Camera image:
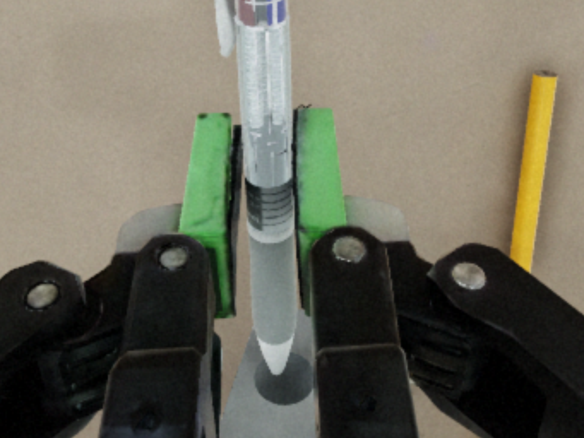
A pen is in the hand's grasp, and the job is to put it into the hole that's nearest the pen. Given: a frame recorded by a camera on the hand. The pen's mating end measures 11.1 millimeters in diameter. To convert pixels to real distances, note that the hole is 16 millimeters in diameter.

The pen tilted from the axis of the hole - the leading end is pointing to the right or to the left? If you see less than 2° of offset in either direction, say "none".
none

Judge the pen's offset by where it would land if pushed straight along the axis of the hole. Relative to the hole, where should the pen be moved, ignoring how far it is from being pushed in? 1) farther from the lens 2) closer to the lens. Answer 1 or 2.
2

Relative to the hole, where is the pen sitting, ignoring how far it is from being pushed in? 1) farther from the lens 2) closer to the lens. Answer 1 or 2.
1

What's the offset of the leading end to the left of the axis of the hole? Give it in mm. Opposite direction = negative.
2.0

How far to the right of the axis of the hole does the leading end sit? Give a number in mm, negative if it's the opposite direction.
-2.0

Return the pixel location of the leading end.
(276, 369)

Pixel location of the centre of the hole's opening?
(284, 377)

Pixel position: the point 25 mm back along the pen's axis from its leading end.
(274, 304)

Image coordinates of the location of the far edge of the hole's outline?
(284, 351)

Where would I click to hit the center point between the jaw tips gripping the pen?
(268, 153)

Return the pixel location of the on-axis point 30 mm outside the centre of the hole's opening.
(284, 297)

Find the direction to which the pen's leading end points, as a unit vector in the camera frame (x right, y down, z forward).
[0.02, 0.85, 0.52]

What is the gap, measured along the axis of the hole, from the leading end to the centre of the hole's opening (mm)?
1.0

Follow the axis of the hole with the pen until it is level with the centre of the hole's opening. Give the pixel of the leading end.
(276, 372)
